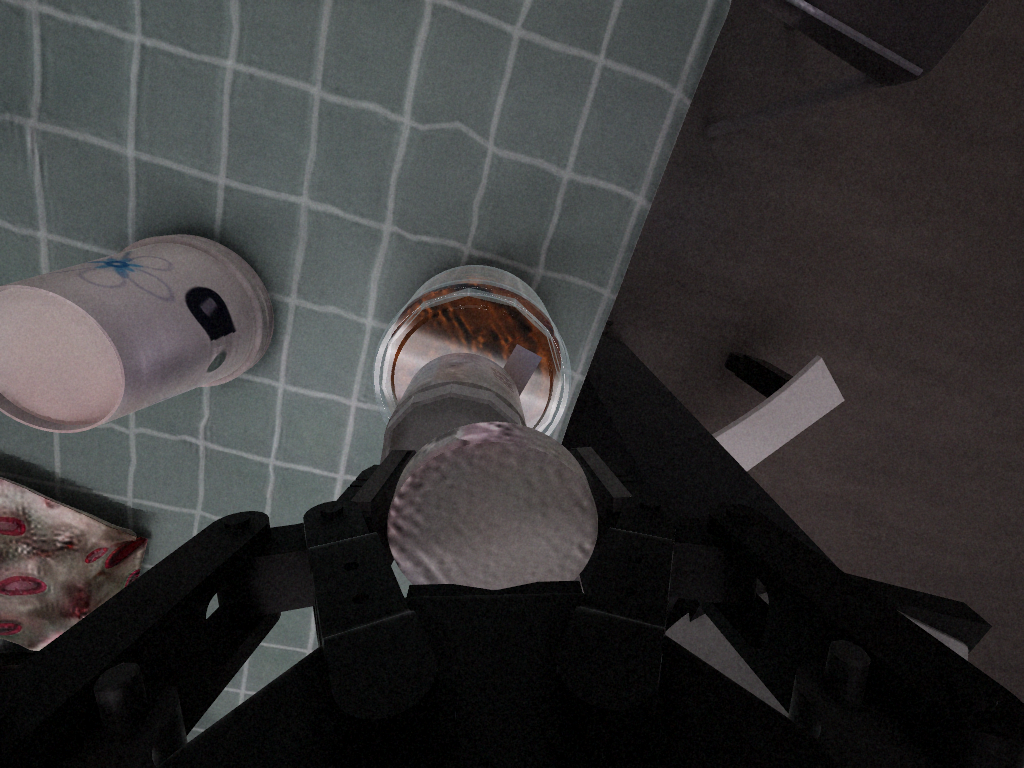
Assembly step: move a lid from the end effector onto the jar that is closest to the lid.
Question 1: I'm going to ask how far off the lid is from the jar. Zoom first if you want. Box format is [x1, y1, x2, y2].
[320, 320, 690, 690]
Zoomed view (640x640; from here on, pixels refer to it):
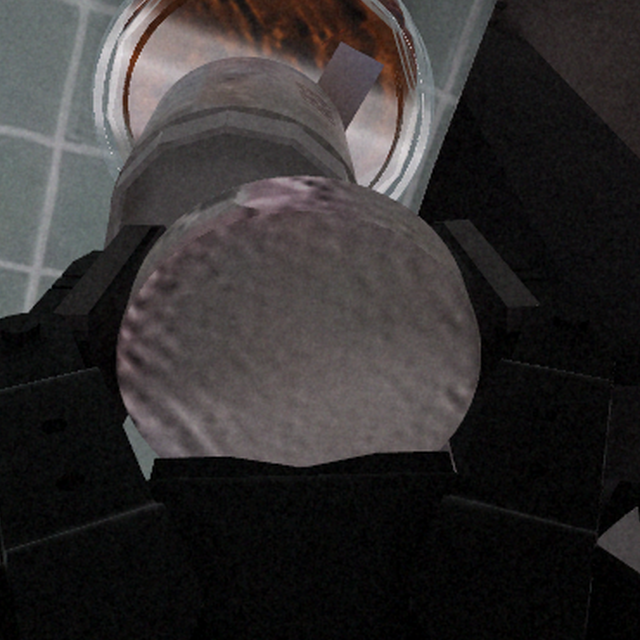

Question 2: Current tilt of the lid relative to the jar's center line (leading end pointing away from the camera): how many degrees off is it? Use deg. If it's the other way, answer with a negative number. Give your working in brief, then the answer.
If it were straight, the lid would be seen about 35° from end-on
It's seen about 36° from end-on
Its rear end leans 36 - 35 = 1° away from the camera, so its leading end points towards the camera
Answer: -1
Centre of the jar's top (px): [234, 246]
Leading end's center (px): [299, 327]
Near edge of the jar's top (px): [240, 125]
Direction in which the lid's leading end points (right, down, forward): [-0.04, -0.37, 0.93]
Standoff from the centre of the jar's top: 25.1 mm
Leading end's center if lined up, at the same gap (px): [223, 325]
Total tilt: 1°
